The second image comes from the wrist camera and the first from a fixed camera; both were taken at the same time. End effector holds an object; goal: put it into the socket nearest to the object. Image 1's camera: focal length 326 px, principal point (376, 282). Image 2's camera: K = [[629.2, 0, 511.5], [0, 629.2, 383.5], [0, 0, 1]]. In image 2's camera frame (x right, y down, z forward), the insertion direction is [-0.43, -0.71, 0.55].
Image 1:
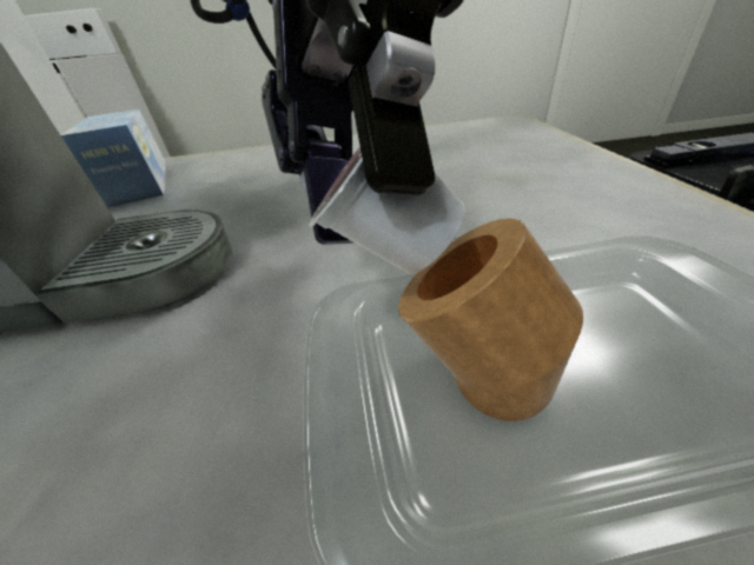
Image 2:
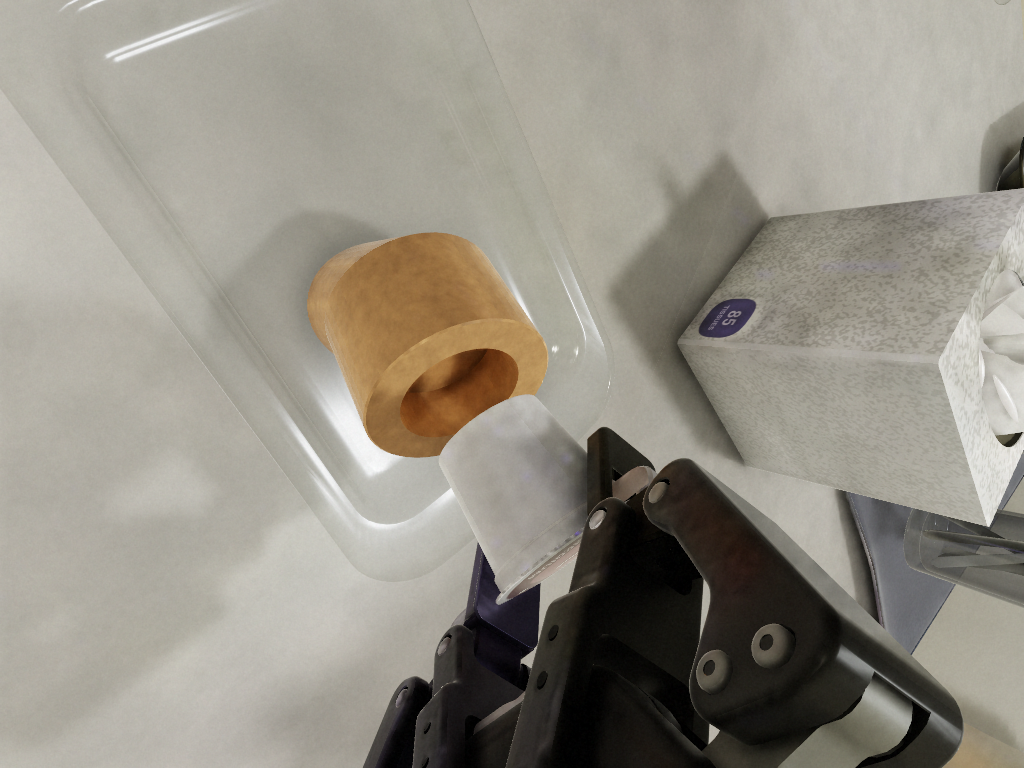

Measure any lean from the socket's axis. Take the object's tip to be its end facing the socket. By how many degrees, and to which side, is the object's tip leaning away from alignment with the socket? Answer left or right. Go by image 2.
6 degrees, left

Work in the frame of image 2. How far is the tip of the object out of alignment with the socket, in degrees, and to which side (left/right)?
6 degrees, left

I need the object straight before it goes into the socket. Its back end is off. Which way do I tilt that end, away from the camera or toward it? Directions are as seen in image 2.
Toward the camera.

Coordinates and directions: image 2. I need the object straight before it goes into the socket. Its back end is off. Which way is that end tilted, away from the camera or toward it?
Away from the camera.
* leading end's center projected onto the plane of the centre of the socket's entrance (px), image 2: (466, 391)
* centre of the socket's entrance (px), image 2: (461, 395)
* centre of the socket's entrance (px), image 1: (454, 266)
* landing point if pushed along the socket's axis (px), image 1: (456, 267)
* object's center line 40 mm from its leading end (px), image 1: (355, 175)
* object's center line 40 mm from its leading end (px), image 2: (564, 541)
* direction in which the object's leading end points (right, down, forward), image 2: [-0.55, -0.76, 0.35]

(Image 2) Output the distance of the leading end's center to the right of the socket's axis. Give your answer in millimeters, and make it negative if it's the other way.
2.1

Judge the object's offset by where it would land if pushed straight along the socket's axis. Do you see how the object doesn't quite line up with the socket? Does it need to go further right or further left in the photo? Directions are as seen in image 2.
It needs to go further left.
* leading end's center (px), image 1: (432, 237)
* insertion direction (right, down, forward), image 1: [0.65, 0.72, 0.25]

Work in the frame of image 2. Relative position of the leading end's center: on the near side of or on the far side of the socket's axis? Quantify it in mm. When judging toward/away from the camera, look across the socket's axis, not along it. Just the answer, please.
near side, 0.2 mm
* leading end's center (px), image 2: (488, 431)
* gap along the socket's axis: 17.1 mm
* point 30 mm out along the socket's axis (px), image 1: (411, 213)

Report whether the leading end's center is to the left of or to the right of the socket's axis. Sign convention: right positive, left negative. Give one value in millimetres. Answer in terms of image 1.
0.5
